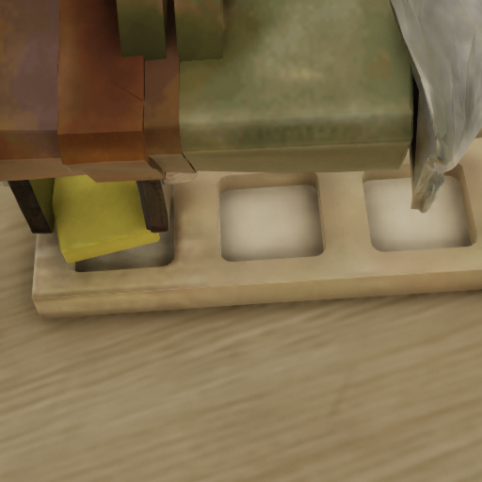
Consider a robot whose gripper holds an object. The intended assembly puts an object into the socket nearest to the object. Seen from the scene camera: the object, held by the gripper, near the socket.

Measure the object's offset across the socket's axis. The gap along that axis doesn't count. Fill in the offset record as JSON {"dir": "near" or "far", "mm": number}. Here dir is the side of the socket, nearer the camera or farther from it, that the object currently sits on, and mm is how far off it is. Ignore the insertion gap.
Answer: {"dir": "far", "mm": 2}

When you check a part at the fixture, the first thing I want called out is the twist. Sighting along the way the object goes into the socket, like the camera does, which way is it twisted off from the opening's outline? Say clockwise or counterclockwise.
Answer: counterclockwise

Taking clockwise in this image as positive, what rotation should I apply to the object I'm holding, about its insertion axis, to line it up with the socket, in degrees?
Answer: +11°

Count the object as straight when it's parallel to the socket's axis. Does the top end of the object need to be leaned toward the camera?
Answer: No

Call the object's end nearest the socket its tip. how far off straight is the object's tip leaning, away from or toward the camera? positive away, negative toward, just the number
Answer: +8°

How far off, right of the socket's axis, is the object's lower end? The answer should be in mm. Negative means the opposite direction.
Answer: -5

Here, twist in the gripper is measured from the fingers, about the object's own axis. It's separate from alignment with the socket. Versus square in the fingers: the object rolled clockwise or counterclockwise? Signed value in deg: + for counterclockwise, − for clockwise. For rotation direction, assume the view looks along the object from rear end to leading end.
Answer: +14

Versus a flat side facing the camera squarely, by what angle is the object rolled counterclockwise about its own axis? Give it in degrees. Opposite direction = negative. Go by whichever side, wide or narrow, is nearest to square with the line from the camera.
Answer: -9

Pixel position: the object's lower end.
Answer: (106, 214)

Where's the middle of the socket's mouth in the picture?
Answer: (122, 224)

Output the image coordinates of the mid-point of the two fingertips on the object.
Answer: (103, 210)

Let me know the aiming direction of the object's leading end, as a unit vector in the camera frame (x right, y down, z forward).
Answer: [0.05, 0.40, 0.91]

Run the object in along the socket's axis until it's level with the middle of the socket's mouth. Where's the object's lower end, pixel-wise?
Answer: (108, 223)

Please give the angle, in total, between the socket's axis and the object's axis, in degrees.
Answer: 9
